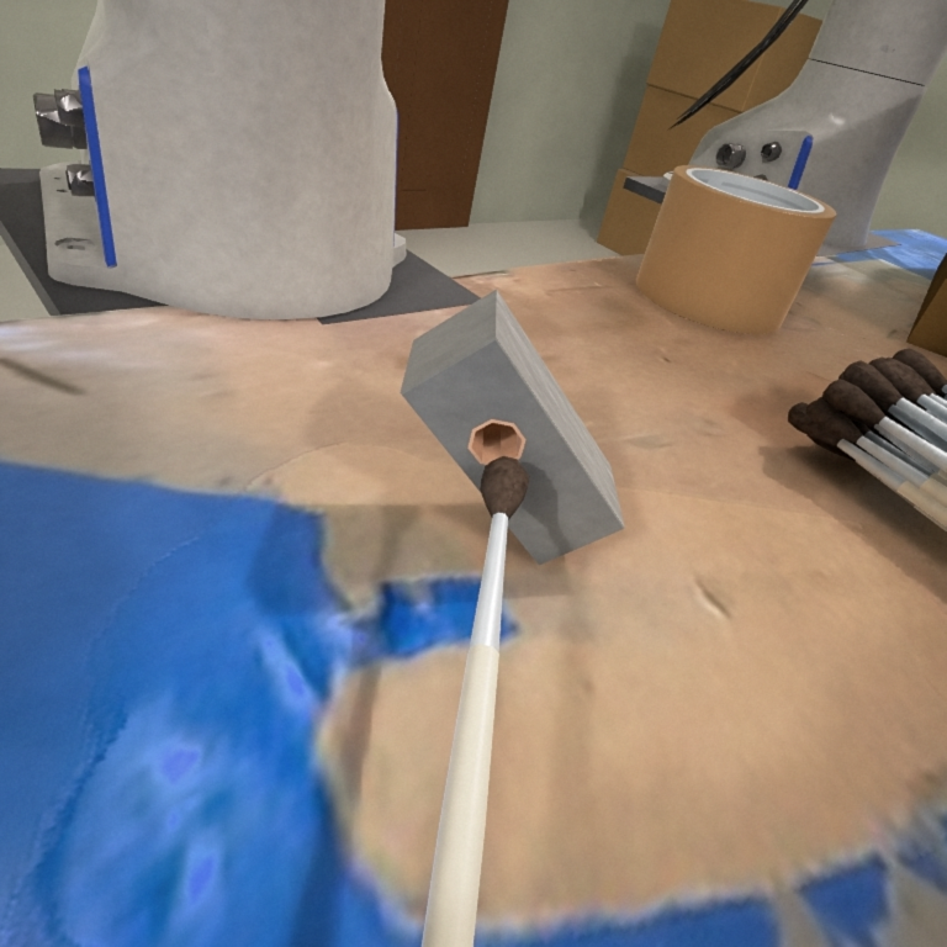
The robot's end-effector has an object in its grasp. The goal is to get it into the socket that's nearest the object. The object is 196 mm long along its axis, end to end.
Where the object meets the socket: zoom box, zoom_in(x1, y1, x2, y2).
zoom_in(400, 400, 610, 610)
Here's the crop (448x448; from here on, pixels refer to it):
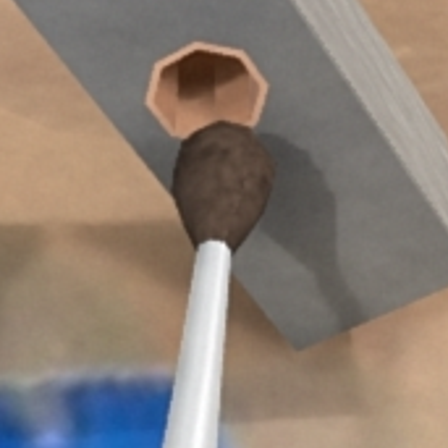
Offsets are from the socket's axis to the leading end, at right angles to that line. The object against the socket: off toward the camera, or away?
away
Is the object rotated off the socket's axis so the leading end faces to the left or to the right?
Right
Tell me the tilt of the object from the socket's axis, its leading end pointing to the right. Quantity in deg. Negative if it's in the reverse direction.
+4.8
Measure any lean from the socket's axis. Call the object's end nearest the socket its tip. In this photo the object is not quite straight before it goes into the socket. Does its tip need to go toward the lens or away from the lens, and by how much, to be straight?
Away from the lens, 3.2°
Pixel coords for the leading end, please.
(227, 141)
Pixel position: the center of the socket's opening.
(206, 94)
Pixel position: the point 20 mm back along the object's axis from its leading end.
(213, 253)
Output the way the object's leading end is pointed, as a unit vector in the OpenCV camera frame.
[0.12, -0.63, 0.76]
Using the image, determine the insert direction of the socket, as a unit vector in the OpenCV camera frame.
[0.03, -0.59, 0.81]
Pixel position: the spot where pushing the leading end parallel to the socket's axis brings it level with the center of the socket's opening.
(227, 106)
